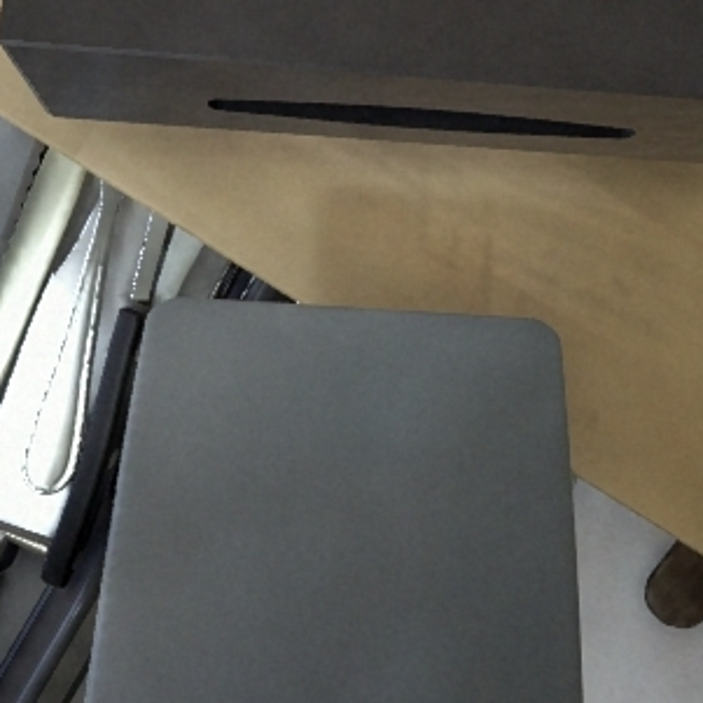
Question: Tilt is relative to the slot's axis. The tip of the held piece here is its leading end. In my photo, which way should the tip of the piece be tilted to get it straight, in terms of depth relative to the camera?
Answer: Toward the camera
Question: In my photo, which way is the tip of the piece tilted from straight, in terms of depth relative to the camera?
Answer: Away from the camera
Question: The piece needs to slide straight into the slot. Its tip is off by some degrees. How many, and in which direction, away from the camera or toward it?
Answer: 4 degrees, away from the camera.
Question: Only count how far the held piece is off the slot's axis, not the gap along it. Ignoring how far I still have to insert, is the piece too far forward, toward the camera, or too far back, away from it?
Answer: It's too far forward.
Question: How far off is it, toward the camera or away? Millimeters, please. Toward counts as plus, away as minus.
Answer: +2 mm
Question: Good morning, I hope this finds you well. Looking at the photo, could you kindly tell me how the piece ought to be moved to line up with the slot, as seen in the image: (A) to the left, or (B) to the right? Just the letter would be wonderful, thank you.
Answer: B
